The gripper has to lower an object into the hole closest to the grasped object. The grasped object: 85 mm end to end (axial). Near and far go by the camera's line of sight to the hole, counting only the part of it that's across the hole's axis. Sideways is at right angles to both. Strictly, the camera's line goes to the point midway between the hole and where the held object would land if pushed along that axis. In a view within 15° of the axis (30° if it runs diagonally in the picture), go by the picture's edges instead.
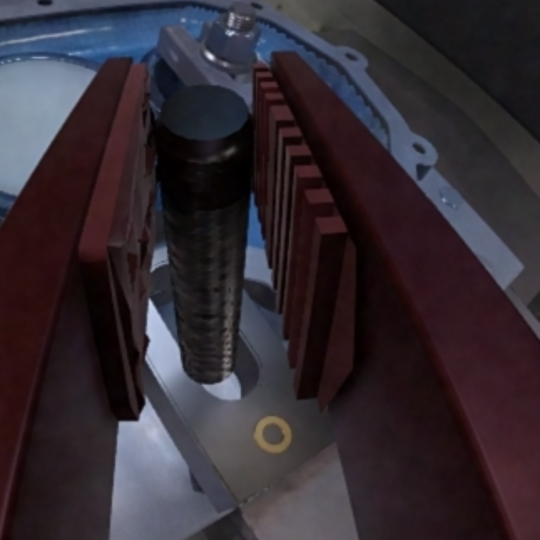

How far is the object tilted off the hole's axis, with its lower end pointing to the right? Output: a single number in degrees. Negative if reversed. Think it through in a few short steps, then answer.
Lower end at [208, 359]
50 mm back along its center line: [207, 255]
If it were straight, that would be at [273, 259]
The difference has a component of 59.1 px to the left
At about 5.21 px/mm, that's 59.1 / 5.21 = 11.3 mm
Its top leans asin(11.3 / 50) = 13° that way, so its lower end points to the right
Final answer: 13
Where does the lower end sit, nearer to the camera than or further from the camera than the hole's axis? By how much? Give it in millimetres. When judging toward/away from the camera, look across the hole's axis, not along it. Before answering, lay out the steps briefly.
Lower end at [208, 359], hole at [202, 328]
Gap along the axis ≈ 7.6 mm
Pushed straight in, it lands at [202, 369]
Its miss has a component of 36.2 px nearer to the camera
Scale that way ≈ 3.02 px/mm
Offset = 36.2 / 3.02 = 12.0 mm
Final answer: Nearer, 12.0 mm
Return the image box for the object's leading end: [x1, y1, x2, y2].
[181, 335, 236, 384]
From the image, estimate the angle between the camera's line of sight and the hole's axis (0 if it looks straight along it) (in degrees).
30°
